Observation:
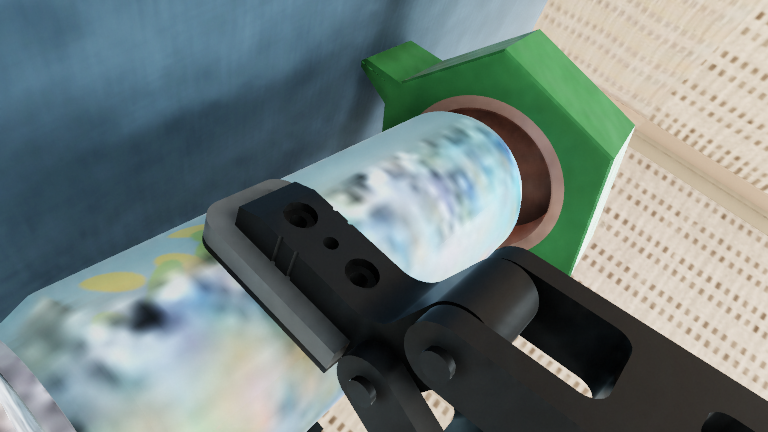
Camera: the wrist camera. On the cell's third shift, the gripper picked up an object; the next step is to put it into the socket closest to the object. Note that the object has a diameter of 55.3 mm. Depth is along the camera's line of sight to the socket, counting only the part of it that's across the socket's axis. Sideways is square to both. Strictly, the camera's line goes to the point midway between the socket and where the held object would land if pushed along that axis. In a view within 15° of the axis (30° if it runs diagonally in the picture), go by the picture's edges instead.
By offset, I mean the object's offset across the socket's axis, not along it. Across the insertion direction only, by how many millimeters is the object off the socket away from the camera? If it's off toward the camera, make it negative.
+2.5 mm
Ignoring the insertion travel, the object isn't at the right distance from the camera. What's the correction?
Bring it closer to the camera.
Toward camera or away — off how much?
2.5 mm away from the camera.
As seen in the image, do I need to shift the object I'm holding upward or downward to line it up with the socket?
downward
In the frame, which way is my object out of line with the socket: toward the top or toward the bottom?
top
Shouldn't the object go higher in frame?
No
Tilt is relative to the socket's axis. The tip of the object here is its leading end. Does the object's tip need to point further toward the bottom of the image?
No
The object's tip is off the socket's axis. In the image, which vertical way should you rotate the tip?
Up
